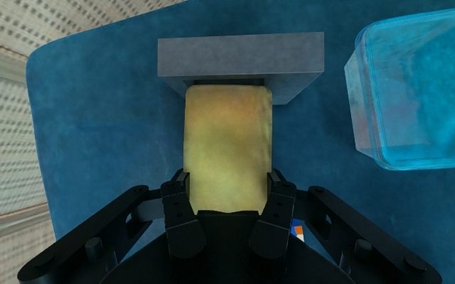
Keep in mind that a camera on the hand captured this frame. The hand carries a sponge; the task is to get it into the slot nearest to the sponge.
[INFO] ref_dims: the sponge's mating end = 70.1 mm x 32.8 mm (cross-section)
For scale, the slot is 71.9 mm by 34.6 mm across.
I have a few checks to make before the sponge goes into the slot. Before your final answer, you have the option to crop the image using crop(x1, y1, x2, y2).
crop(120, 20, 340, 240)
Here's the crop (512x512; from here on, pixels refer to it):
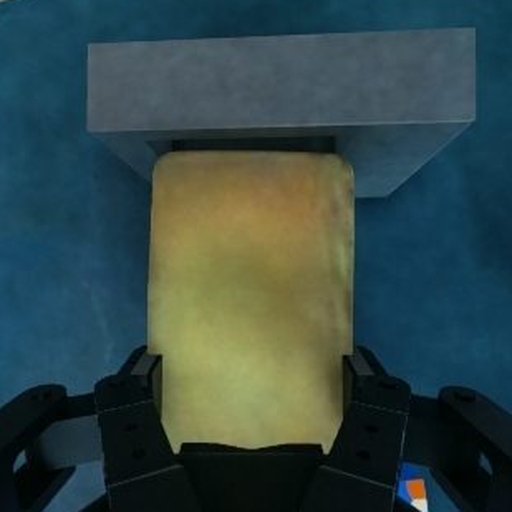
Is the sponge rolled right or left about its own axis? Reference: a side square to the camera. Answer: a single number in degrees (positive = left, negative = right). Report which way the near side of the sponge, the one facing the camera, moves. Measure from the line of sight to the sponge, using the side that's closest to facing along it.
0
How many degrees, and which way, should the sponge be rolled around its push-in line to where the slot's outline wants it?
4° counterclockwise.
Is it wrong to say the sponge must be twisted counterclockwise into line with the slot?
No
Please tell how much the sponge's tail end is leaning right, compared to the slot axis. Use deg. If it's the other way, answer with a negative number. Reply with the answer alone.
0
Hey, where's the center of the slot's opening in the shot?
(249, 155)
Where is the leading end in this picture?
(251, 166)
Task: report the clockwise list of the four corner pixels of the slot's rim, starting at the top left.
(142, 140), (352, 135), (336, 167), (170, 170)
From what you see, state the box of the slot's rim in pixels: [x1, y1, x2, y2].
[142, 135, 352, 170]
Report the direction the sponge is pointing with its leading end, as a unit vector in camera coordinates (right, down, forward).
[0.01, -1.00, 0.07]
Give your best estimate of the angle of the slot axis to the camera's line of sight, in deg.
71
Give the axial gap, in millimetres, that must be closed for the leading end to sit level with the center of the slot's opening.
4 mm
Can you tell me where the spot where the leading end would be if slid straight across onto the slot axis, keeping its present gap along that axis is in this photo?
(249, 166)
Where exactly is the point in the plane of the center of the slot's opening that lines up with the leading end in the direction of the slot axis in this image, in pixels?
(251, 155)
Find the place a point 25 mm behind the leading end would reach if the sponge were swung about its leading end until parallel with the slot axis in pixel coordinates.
(251, 231)
